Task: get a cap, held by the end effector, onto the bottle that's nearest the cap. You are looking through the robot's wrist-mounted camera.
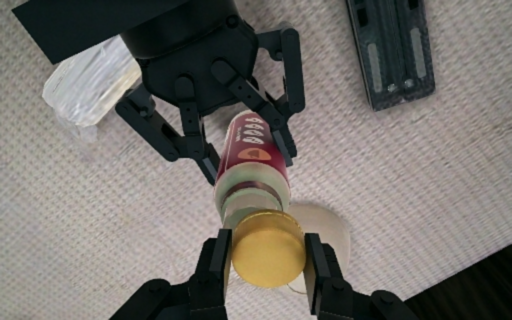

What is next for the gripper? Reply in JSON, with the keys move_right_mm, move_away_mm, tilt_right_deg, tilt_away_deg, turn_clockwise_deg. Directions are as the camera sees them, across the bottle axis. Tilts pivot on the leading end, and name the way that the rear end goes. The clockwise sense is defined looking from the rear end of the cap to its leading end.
{"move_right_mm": -9.7, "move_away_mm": 0.0, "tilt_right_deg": 1, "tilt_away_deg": 0, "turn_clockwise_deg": 0}
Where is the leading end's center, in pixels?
(268, 238)
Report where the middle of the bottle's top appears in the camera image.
(251, 229)
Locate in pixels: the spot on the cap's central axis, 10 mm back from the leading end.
(268, 250)
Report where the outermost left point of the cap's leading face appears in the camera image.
(233, 238)
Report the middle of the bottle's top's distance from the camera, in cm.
20.2 cm
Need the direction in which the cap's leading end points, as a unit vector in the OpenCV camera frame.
[0.03, -0.42, 0.91]
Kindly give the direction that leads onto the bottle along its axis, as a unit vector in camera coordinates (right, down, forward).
[0.00, -0.42, 0.91]
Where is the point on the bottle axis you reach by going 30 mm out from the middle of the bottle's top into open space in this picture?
(250, 266)
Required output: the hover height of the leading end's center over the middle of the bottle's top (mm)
8
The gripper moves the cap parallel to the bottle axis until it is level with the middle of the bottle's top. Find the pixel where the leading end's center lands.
(267, 229)
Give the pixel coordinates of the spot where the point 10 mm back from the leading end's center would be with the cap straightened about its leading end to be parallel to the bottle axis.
(269, 250)
